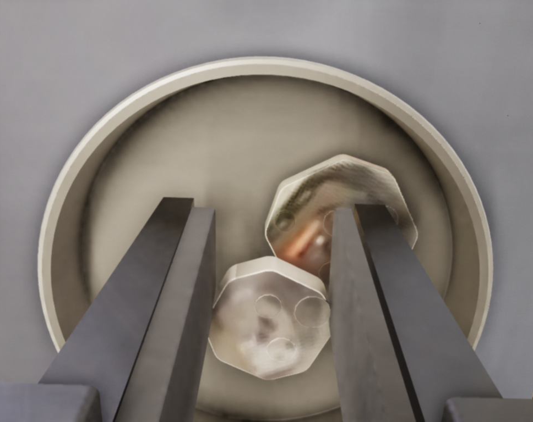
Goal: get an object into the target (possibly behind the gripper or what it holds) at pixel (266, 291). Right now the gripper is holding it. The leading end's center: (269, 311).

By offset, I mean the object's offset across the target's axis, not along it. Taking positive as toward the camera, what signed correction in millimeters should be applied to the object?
+0.7 mm

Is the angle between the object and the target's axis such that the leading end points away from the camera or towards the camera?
towards

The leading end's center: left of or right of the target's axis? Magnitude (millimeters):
right, 0.4 mm

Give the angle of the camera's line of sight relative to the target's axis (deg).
25°

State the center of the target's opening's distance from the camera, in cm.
8.8 cm

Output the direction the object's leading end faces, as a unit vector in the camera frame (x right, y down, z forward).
[0.00, -0.39, 0.92]

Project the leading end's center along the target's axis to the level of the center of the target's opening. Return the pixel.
(269, 296)
